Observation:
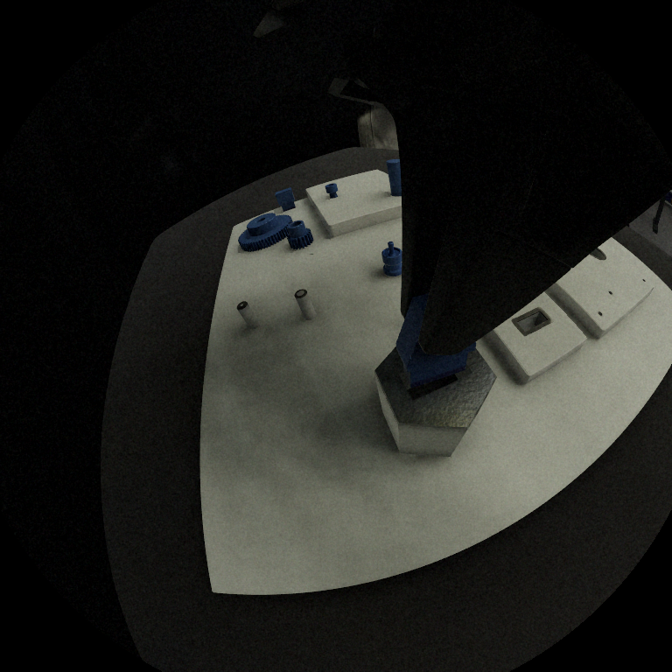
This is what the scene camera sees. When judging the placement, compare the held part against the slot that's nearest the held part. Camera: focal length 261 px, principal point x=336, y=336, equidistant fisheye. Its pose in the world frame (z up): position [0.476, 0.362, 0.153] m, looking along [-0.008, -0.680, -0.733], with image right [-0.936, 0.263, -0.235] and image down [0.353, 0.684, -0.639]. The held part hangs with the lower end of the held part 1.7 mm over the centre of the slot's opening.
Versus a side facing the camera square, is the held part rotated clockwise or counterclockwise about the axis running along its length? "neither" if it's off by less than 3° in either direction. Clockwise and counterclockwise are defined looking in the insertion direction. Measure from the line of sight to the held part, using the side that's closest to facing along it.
counterclockwise
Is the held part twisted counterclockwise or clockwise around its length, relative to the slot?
clockwise
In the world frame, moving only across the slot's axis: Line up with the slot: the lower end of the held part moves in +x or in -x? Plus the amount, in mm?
0.6 mm -x
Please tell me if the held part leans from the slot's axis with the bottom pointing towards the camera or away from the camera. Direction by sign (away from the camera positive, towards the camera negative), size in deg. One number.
-8.4
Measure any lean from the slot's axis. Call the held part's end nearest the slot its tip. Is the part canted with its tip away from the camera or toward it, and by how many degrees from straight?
Tip toward the camera, 8.4°
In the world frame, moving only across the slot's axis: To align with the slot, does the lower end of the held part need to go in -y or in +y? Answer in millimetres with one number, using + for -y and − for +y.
-0.1
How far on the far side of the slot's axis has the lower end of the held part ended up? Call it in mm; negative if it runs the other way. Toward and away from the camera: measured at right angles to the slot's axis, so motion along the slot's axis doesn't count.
-0.2
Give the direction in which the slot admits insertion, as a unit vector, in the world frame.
[0.00, 0.00, -1.00]
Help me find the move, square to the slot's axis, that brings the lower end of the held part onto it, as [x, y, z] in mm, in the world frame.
[-0.6, 0.1, 0.0]
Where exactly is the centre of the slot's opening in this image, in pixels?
x=436, y=373
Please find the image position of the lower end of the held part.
x=434, y=371
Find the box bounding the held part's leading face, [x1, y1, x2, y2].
[403, 355, 465, 388]
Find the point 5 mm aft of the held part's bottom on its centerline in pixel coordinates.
x=435, y=360
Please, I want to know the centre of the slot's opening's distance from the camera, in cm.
8.4 cm
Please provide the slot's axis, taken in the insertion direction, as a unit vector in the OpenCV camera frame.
[0.23, 0.64, 0.73]
